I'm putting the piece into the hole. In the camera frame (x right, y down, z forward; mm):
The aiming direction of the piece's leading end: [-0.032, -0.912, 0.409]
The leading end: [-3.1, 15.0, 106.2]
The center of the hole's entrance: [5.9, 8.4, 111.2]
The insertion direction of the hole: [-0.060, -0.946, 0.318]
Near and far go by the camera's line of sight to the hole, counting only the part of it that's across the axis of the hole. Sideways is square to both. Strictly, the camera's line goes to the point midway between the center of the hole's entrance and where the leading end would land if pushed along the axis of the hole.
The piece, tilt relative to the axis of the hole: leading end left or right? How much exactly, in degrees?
1° right

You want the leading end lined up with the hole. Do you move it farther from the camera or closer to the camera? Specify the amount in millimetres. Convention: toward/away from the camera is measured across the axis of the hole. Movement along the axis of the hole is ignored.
2.8 mm farther

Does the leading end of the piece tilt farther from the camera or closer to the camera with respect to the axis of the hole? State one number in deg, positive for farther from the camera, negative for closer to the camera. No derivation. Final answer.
6

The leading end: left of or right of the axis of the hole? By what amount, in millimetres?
9.4 mm left
